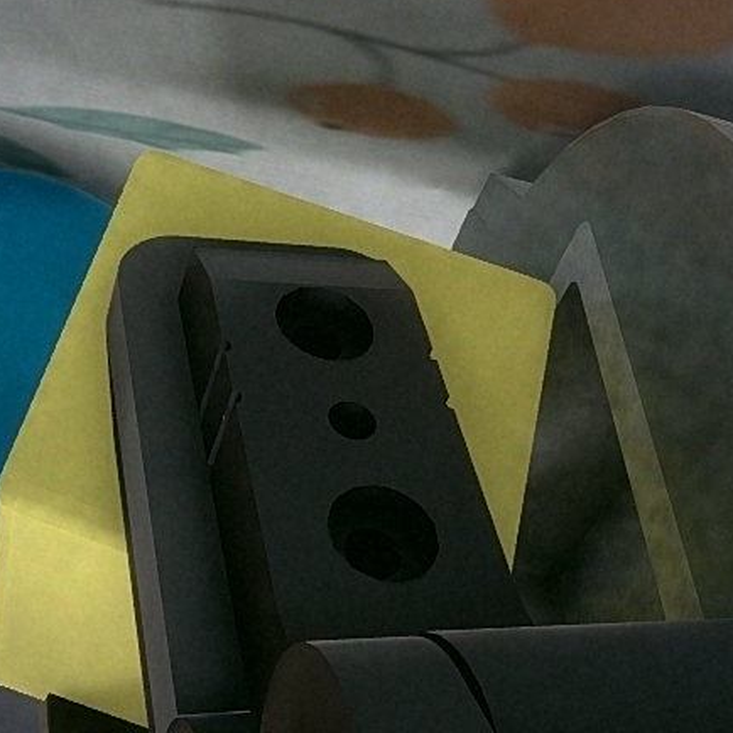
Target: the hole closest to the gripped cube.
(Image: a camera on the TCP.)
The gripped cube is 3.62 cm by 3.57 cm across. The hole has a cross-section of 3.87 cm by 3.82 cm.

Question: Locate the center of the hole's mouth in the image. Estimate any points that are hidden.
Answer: (517, 591)
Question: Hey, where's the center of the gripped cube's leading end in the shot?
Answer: (457, 557)
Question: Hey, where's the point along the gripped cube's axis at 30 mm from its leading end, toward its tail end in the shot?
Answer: (123, 444)
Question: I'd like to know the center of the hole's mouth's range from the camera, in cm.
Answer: 10.9 cm
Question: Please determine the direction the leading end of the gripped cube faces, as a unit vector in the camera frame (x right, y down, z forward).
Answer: [0.94, 0.33, 0.08]
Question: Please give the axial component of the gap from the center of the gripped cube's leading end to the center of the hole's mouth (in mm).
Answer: 4.1 mm
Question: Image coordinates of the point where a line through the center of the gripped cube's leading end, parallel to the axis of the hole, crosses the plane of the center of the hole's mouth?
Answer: (502, 565)
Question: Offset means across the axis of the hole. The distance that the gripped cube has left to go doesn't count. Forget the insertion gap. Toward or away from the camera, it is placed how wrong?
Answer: Too far away from the camera
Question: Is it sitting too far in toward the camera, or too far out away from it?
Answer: Too far out away from it
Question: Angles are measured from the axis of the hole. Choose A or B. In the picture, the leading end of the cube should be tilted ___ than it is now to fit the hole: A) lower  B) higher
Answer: B
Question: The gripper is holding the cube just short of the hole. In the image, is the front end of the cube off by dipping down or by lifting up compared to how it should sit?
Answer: down
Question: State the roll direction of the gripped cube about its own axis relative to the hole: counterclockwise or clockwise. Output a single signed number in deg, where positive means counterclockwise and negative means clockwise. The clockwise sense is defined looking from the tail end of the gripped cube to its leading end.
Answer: -15
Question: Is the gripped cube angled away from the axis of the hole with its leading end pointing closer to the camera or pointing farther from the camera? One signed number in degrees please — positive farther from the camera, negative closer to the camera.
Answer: -7
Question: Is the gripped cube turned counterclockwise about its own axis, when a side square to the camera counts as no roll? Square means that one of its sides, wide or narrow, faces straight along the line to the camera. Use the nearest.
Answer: Yes
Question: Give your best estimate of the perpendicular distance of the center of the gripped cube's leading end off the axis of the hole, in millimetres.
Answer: 4.8 mm
